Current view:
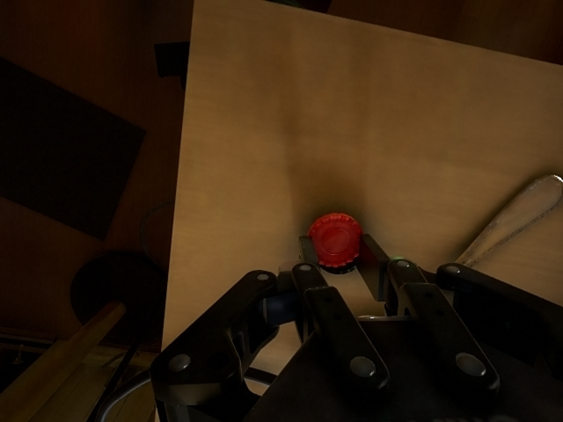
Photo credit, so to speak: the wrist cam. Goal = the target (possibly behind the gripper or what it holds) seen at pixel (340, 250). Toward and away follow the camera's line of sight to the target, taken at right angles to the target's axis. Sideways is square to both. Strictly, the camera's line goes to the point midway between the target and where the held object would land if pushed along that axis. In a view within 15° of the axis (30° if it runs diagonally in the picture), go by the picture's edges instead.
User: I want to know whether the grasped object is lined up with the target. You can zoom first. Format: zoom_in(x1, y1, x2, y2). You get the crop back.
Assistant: zoom_in(220, 150, 380, 310)
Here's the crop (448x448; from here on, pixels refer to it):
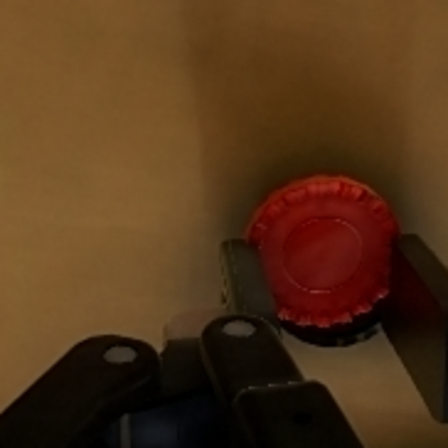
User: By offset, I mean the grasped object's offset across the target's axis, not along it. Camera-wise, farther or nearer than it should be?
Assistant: Nearer
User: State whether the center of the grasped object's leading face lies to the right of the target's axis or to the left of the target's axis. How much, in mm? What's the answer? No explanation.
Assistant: 0.0 mm
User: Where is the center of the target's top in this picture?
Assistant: [337, 281]
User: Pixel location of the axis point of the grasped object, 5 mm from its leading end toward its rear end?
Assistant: [324, 256]
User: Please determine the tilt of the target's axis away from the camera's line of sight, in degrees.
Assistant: 26
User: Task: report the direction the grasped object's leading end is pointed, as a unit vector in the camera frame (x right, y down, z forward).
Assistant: [-0.04, -0.32, 0.95]
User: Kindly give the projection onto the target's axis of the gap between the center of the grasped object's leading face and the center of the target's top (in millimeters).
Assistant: 3.1
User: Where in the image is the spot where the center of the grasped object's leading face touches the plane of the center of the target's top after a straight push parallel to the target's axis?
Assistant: [316, 241]
